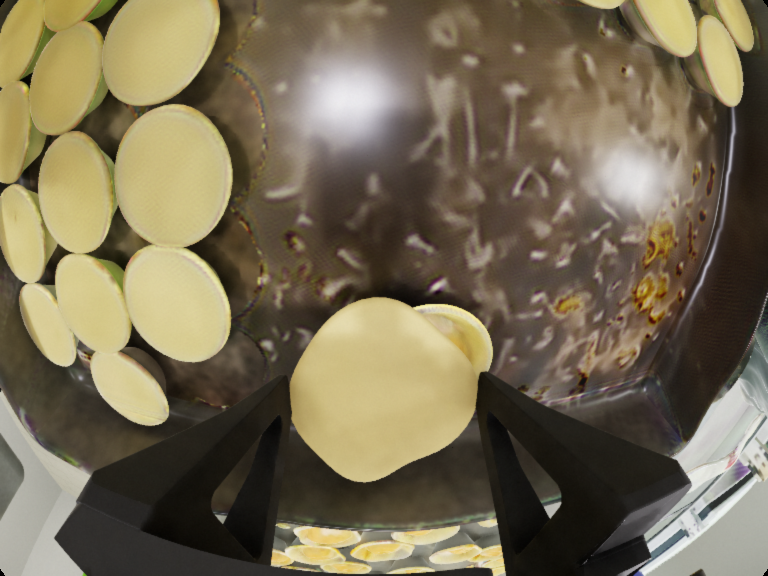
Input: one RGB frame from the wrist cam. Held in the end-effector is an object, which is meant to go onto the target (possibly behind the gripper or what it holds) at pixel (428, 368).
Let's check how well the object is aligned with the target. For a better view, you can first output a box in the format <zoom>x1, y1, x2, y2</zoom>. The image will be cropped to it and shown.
<zoom>130, 136, 570, 576</zoom>
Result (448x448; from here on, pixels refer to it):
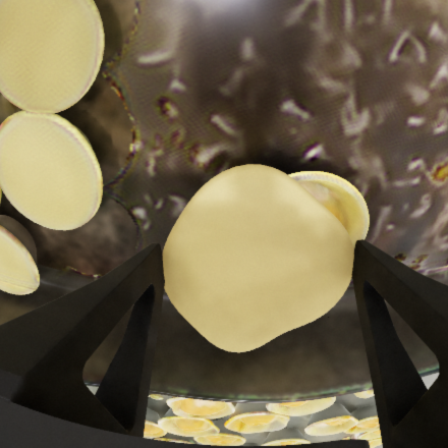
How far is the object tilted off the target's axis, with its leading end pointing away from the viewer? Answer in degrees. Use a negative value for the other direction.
11
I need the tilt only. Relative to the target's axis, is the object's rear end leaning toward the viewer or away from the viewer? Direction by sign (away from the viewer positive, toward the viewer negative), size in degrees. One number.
-11
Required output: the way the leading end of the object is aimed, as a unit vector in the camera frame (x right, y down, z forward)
[-0.01, -0.24, 0.97]
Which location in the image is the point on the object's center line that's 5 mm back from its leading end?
[259, 265]
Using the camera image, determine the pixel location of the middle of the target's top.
[303, 236]
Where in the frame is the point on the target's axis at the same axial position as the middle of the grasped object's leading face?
[308, 254]
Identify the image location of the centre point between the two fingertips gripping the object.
[258, 257]
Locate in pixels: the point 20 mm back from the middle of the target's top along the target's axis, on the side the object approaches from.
[313, 272]
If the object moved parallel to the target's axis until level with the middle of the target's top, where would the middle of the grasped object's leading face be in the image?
[257, 240]
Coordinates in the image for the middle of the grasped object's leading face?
[259, 258]
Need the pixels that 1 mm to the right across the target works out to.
2.6
